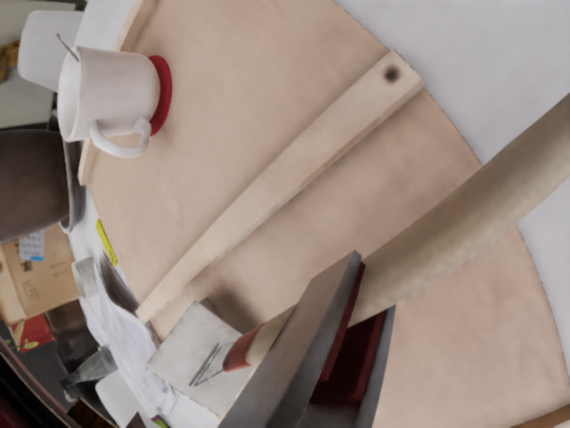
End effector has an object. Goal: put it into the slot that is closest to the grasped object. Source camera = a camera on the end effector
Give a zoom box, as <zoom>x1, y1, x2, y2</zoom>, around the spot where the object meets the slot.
<zoom>170, 298, 300, 428</zoom>
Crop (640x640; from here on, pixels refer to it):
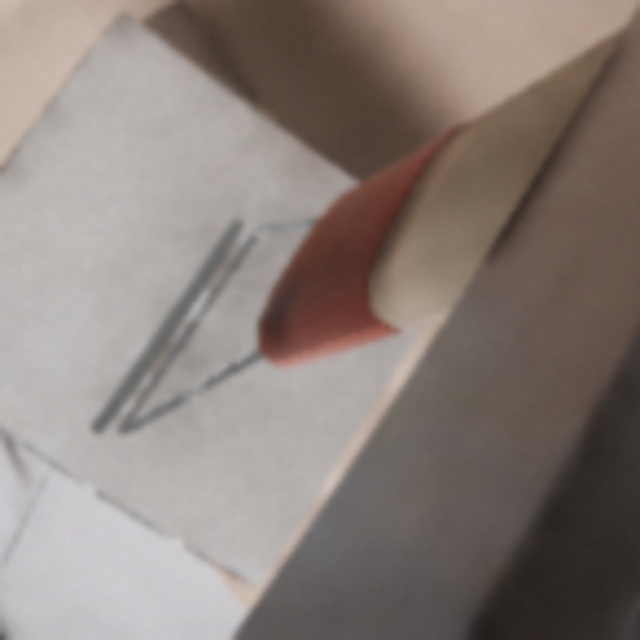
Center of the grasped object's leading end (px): (189, 329)
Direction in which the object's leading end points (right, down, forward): [-0.54, 0.57, 0.62]
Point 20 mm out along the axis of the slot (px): (191, 336)

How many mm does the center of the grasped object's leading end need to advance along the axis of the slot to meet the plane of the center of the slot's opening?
Unclear when looking along the axis: roughly 2 to 25 mm. A side view would help.
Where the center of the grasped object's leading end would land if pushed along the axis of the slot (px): (180, 325)
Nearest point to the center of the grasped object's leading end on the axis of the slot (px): (178, 330)

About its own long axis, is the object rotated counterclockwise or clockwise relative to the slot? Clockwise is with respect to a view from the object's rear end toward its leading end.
Clockwise

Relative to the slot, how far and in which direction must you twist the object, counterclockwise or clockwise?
Twist it 3° counterclockwise.

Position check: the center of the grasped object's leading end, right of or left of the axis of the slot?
Right

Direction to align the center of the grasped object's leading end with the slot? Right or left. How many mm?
Left, 1.7 mm

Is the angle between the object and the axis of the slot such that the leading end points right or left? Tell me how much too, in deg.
Left, 9 degrees

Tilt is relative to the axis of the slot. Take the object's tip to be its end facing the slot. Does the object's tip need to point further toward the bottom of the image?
No

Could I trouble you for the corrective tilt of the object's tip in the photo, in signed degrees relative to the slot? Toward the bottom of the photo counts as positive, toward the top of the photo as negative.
-12°
